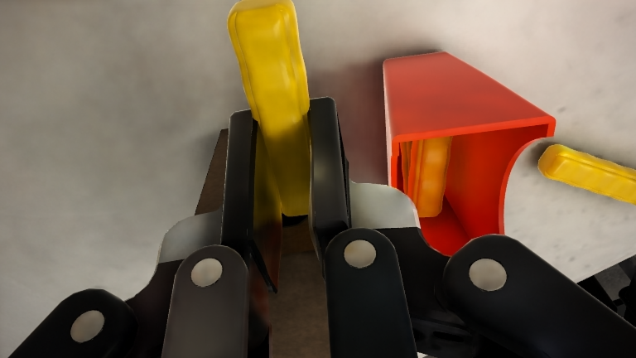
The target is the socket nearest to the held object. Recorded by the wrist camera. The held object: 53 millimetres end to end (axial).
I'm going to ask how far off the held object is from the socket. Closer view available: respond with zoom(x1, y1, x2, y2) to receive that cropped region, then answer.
zoom(160, 20, 460, 320)
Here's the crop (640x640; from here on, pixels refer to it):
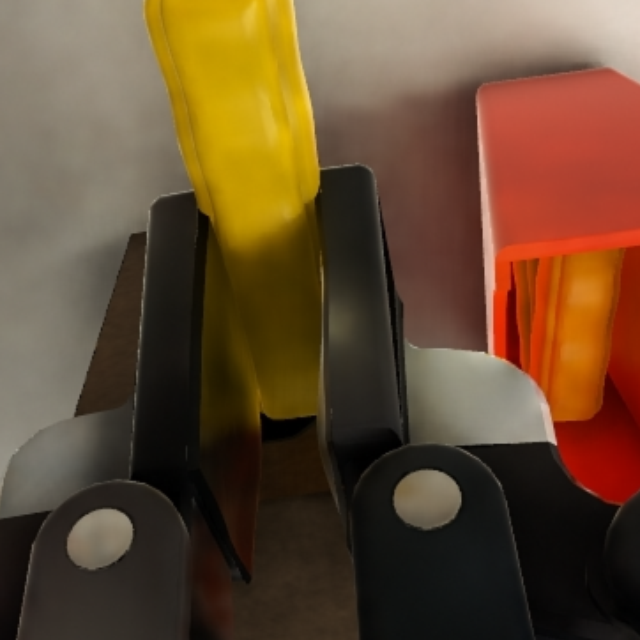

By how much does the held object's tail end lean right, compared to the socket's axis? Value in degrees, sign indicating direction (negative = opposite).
0

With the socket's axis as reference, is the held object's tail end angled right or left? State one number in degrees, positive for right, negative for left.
0

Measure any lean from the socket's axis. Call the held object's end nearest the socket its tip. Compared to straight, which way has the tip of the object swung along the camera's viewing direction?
Away from the camera

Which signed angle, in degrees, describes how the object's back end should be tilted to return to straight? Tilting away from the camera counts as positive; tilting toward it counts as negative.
+5°

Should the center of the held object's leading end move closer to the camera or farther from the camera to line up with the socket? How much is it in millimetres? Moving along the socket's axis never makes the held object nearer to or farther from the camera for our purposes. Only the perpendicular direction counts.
Farther, 5.2 mm

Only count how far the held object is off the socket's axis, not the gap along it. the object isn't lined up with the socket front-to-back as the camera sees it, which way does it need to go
back, away from the camera

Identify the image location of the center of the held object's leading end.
(304, 392)

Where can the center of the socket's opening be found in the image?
(264, 409)

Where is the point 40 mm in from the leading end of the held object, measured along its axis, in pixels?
(238, 95)

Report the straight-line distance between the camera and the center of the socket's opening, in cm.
12.8 cm

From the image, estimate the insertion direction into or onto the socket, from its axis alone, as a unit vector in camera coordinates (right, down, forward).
[0.16, 0.81, 0.56]

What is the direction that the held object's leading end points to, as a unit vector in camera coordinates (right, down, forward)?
[0.14, 0.76, 0.63]

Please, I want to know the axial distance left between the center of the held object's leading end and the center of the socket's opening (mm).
5.0 mm

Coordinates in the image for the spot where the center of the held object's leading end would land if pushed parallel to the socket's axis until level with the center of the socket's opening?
(311, 423)

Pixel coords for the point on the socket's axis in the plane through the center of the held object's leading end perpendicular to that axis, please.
(256, 379)
